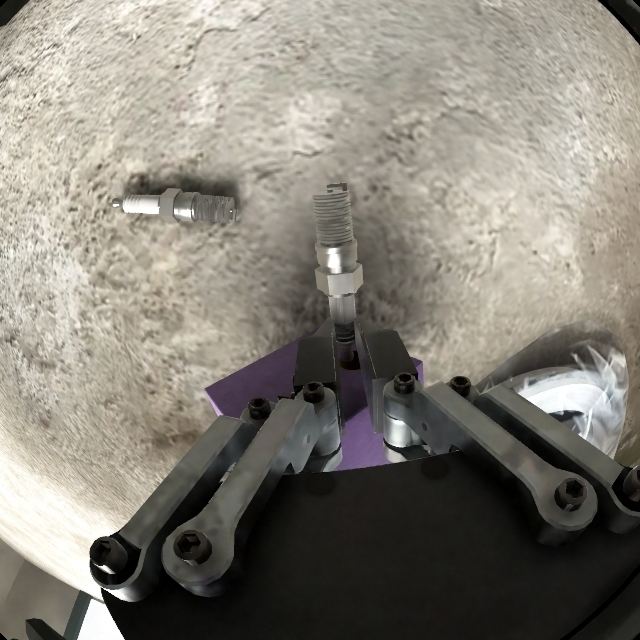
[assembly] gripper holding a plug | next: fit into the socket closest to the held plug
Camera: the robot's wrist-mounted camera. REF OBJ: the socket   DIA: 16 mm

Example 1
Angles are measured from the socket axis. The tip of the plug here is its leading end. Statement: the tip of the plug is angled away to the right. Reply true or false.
false
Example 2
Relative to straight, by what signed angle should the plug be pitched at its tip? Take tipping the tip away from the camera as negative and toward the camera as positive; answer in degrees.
+5°
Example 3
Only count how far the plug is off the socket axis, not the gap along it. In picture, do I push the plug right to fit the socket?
Yes
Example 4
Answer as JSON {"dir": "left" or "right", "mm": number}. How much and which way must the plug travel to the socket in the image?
{"dir": "right", "mm": 4}
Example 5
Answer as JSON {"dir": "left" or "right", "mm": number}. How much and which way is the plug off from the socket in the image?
{"dir": "left", "mm": 4}
